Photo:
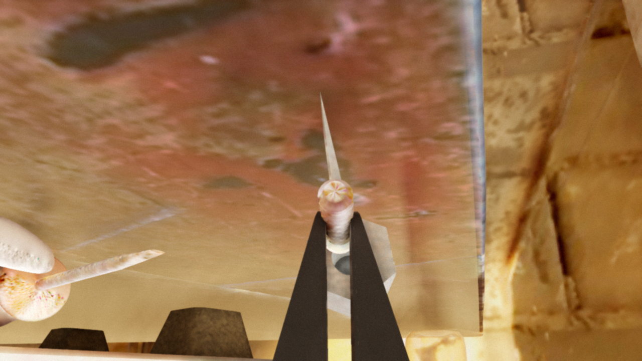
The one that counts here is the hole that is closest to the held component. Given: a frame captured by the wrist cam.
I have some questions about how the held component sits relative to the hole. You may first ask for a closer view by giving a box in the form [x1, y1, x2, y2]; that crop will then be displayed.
[280, 160, 420, 300]
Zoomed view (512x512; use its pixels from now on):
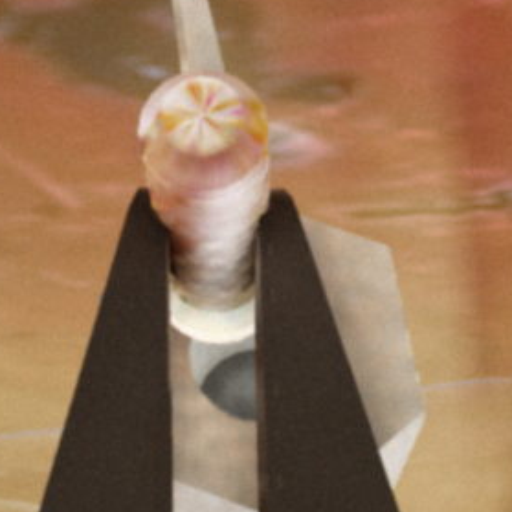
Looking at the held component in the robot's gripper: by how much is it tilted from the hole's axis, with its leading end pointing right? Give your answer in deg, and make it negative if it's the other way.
+1
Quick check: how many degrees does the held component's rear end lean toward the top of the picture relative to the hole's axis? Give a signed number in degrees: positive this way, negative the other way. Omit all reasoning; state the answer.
+1
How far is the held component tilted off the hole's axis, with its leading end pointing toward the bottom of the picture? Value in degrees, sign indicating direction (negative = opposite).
+1
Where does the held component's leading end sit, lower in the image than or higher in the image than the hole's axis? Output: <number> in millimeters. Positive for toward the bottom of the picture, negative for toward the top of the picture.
-2.8
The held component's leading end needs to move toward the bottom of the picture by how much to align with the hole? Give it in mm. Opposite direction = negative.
+2.8
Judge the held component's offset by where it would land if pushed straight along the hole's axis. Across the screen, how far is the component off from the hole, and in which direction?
2.0 mm to the left
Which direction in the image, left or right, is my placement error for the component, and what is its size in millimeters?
Left, 2.0 mm
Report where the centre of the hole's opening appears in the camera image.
[259, 351]
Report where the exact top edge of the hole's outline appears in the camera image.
[257, 283]
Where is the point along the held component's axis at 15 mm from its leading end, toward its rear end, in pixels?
[209, 188]
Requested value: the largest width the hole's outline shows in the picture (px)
142 px
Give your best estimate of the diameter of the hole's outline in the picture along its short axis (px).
137 px
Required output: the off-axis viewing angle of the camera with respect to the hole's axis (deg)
13 deg
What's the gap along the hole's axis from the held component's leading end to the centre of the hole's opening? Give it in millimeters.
Can't tell exactly from nearly end-on: about 0 to 4 mm. A look from the side would settle it.
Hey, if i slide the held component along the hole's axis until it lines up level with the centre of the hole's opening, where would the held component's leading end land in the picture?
[219, 298]
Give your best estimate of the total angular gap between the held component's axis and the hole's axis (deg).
1 deg
